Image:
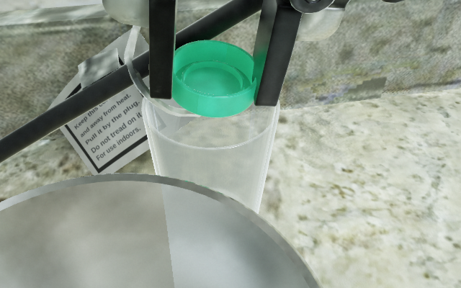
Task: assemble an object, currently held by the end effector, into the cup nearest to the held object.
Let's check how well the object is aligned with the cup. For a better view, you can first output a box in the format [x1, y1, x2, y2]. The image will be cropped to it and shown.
[40, 0, 320, 280]
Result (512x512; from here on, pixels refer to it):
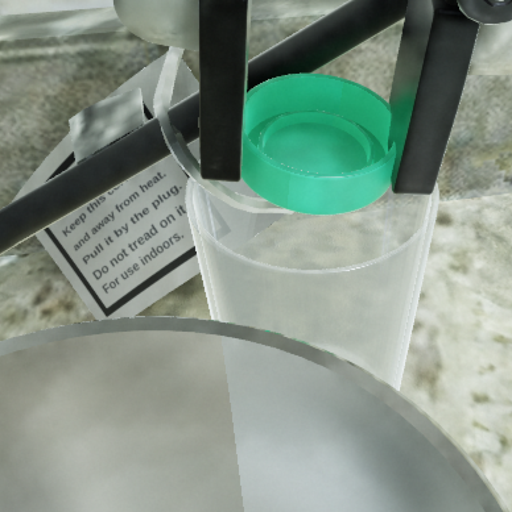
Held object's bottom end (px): (314, 161)
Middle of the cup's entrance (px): (313, 186)
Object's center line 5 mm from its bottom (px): (317, 140)
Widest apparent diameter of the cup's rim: 240 px
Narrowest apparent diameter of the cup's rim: 148 px
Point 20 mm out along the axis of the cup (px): (312, 104)
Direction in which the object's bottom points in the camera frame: [-0.13, 0.67, 0.73]
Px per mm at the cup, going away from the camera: 2.9
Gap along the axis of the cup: 14.3 mm
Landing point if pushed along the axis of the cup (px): (315, 219)
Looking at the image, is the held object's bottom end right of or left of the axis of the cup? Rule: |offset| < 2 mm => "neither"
neither
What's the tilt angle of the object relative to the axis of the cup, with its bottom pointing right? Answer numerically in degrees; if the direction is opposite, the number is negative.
-6
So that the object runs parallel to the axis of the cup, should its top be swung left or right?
Left
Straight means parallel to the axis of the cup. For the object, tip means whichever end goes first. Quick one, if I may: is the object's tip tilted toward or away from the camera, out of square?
Away
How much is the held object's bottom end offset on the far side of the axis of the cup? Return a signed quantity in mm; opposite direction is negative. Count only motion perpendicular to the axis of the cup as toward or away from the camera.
-10.8
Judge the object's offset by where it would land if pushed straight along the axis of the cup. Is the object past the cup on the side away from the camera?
No
